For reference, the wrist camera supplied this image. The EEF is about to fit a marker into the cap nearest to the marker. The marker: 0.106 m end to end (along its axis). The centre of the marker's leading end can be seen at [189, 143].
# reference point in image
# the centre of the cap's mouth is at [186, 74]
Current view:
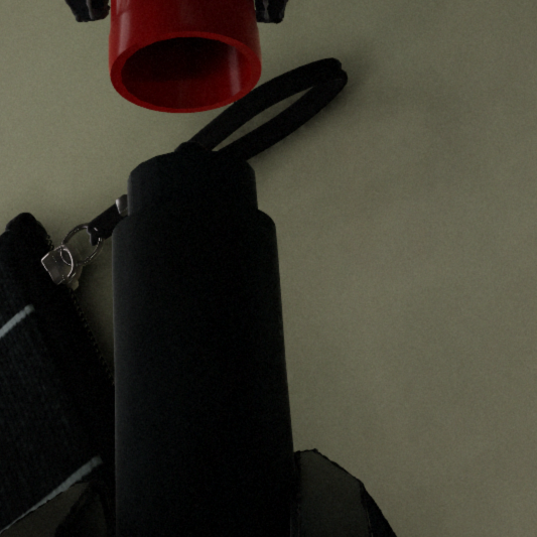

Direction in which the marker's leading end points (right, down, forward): [-0.08, -0.88, 0.48]
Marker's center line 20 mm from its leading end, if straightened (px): [199, 298]
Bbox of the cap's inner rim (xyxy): [121, 36, 250, 108]

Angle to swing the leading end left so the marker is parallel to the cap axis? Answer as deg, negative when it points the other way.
0.5
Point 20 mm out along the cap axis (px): [194, 215]

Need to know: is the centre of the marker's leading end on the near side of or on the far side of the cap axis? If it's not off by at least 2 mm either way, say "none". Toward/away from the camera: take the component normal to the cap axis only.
none

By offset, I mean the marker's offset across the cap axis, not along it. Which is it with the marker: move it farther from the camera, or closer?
Move it farther from the camera, 2 mm.
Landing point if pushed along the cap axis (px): [185, 67]
